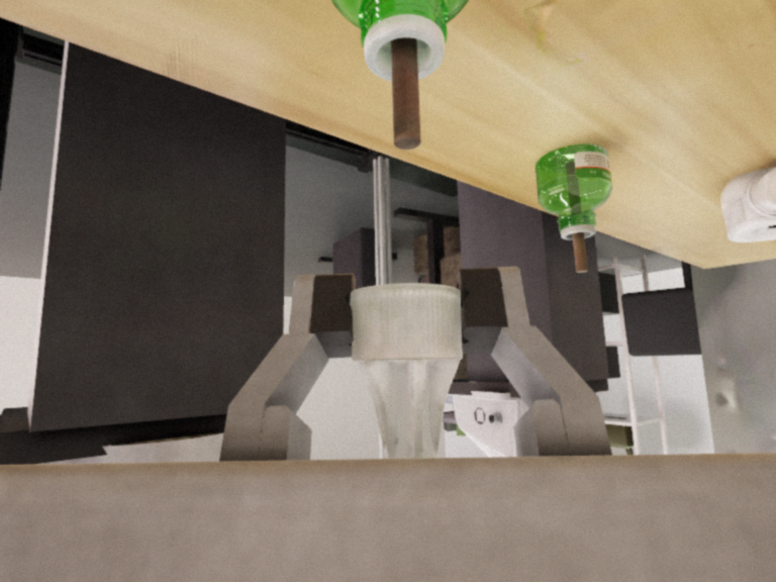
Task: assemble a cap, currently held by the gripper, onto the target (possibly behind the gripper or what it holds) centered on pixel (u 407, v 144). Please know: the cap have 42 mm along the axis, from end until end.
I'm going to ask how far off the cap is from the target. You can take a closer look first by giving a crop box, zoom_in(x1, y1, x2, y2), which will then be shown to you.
zoom_in(230, 110, 610, 490)
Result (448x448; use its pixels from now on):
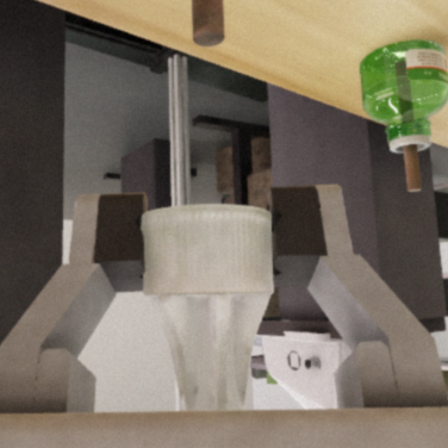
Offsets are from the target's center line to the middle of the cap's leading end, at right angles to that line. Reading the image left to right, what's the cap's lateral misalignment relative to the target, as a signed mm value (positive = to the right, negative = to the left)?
-2.0 mm
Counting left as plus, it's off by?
2.0 mm
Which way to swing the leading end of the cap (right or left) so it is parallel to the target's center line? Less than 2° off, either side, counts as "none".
none
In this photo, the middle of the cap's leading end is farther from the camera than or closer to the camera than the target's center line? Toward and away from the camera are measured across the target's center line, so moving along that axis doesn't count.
farther
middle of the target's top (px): (208, 40)
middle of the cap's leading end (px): (205, 215)
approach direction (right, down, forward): [-0.03, -0.99, 0.16]
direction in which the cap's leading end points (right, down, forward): [-0.03, -0.99, 0.17]
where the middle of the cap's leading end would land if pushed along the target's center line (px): (200, 57)
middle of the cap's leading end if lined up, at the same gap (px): (214, 208)
